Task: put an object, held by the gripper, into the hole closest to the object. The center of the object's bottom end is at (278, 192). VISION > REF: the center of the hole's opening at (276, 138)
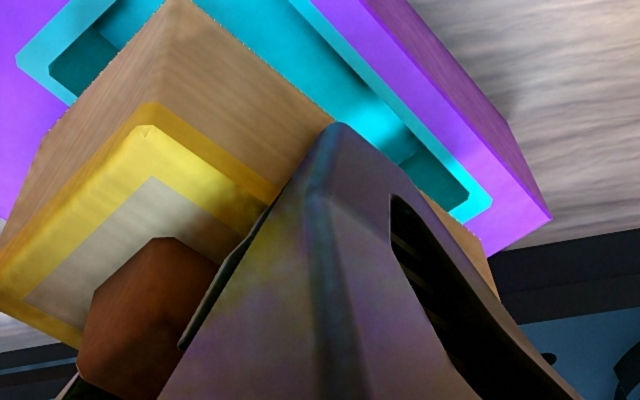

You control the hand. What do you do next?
Turn the object 5 degrees clockwise, as seen from its back end. Then push it straight in.

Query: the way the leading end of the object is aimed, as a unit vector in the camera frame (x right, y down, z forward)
[-0.05, -0.63, 0.78]

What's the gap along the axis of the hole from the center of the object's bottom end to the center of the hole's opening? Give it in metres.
0.0145 m

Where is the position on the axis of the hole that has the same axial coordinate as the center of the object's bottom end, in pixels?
(278, 191)

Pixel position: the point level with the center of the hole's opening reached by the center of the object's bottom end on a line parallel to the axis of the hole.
(276, 139)
